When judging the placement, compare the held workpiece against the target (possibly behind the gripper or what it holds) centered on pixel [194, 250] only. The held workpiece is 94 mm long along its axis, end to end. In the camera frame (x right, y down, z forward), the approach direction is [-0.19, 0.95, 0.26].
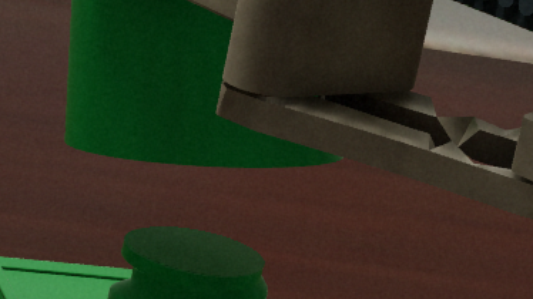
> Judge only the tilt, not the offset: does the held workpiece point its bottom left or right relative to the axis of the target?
Right
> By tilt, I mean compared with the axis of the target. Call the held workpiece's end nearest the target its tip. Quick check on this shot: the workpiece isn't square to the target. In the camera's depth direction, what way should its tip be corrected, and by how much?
Away from the camera, 8°
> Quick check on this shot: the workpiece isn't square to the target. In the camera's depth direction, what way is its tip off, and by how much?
Toward the camera, 8°
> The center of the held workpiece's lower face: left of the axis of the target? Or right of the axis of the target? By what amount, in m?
Left, 0.001 m
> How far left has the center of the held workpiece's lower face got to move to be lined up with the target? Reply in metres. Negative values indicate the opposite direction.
-0.001
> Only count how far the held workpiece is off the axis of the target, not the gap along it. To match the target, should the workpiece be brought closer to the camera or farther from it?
Closer
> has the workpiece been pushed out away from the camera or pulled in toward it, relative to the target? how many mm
pushed out away from the camera, 2 mm
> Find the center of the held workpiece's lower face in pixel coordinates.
x=204, y=147
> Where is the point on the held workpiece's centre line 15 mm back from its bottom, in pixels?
x=209, y=48
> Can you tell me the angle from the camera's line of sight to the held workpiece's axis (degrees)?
83°
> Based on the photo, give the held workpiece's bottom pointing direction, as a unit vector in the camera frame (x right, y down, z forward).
[-0.06, 0.99, 0.12]
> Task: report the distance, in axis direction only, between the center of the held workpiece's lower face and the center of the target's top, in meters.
0.016 m
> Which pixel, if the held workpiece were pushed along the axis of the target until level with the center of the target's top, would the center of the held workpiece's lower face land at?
x=185, y=244
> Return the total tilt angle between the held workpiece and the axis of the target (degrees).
12°
